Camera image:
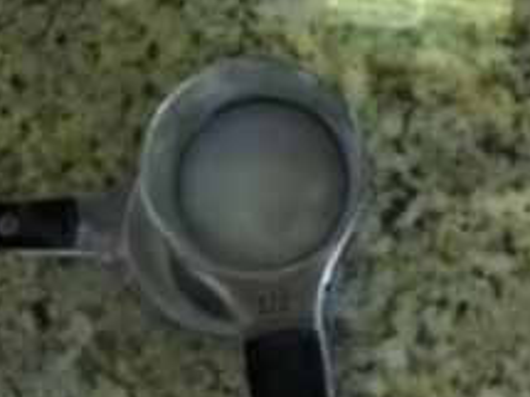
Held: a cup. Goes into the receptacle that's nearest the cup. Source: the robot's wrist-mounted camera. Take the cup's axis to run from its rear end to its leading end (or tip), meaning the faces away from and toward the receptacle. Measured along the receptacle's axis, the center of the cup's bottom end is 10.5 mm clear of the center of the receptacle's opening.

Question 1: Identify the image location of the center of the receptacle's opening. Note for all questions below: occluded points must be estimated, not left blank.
(233, 222)
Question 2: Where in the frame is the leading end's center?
(261, 182)
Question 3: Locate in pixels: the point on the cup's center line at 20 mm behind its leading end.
(255, 173)
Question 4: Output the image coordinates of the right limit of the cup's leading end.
(350, 182)
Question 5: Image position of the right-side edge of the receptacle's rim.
(347, 221)
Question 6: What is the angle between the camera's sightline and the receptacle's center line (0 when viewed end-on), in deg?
12.8 degrees
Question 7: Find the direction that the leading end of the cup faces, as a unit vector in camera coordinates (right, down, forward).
[0.04, 0.02, 1.00]
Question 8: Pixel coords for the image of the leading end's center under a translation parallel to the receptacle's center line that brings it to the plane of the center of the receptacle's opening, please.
(264, 188)
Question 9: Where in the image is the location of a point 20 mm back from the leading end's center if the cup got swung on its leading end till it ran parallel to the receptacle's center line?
(254, 169)
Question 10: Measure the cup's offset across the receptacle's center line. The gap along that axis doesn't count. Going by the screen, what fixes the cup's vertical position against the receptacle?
Bring it lower
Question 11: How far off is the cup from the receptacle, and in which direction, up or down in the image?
12.7 mm up
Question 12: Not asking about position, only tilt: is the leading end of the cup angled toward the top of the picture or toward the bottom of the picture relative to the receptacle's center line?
Up
